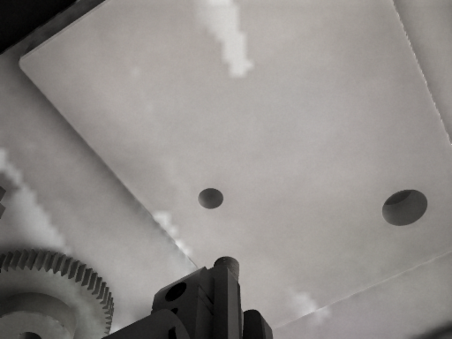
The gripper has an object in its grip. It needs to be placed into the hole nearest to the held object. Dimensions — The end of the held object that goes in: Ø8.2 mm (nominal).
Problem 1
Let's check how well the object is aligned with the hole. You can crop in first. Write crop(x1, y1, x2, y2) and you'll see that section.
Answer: crop(160, 160, 320, 320)
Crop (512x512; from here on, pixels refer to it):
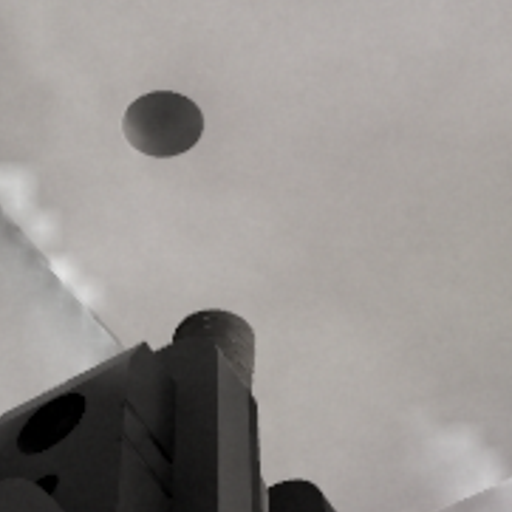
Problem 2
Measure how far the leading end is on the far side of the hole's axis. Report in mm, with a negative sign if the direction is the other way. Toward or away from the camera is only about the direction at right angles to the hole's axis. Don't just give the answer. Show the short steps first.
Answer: Leading end at [214, 340], hole at [162, 125]
Gap along the axis ≈ 29.7 mm
Pushed straight in, it lands at [200, 159]
Its miss has a component of 36.9 px to the far side
Scale that way ≈ 7.11 px/mm
Offset = 36.9 / 7.11 = 5.2 mm
So: 5.2
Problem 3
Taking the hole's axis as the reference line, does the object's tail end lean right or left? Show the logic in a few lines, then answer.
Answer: Leading end at [214, 340]
10 mm back along its center line: [205, 411]
If it were straight, that would be at [219, 415]
The difference has a component of 13.7 px left
At about 10.68 px/mm, that's 13.7 / 10.68 = 1.3 mm
Its tail end leans asin(1.3 / 10) = 7° that way, so its leading end points right
So: Left
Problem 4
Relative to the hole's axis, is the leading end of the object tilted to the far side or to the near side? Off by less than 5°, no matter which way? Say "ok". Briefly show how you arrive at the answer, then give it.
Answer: If it were straight, the object would be seen about 43° from end-on
It's seen about 41° from end-on
Its tail end leans 43 - 41 = 2° to the near side, so its leading end points to the far side
So: ok
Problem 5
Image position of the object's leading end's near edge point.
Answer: [212, 307]
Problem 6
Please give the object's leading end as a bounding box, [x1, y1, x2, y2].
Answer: [173, 308, 255, 372]
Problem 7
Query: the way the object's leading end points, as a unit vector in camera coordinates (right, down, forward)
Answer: [0.08, -0.50, 0.86]
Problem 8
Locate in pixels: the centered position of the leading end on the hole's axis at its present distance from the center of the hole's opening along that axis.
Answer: [170, 303]
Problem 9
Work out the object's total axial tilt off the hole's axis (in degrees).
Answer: 8
